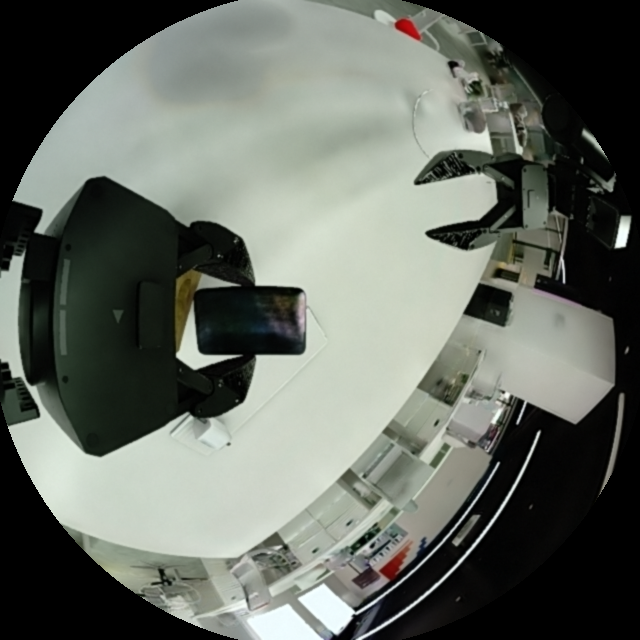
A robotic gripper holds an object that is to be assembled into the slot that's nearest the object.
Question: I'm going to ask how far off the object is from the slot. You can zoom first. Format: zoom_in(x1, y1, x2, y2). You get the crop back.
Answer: zoom_in(100, 180, 360, 440)
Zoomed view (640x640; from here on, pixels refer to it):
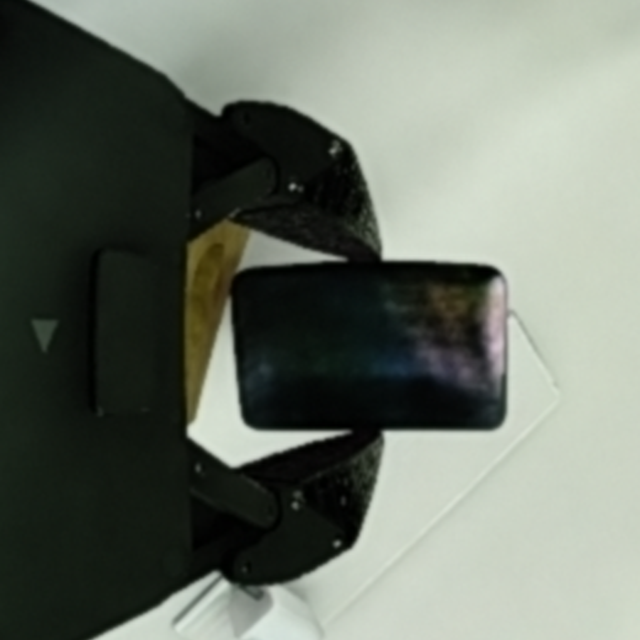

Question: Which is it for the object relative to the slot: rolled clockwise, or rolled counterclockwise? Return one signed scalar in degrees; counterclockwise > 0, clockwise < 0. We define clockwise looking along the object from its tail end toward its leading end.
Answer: 2

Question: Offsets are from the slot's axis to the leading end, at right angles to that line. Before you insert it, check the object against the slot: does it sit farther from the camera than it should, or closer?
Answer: Farther

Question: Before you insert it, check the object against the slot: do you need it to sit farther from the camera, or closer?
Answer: Closer

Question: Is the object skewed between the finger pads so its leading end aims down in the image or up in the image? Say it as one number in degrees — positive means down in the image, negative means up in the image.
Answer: 0

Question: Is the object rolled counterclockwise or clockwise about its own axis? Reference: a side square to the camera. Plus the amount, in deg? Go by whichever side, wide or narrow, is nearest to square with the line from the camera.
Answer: 10 degrees counterclockwise

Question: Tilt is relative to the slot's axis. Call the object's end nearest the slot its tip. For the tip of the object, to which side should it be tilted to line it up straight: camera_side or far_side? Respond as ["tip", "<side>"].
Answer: ["tip", "camera_side"]

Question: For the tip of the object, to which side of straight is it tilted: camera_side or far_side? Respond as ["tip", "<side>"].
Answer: ["tip", "far_side"]
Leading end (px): [236, 347]
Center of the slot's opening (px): [189, 332]
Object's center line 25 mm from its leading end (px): [296, 347]
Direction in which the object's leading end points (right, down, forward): [-0.99, 0.00, -0.13]
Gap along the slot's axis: 15.3 mm
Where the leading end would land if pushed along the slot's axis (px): [202, 333]
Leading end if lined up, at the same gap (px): [225, 347]
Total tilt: 22 degrees
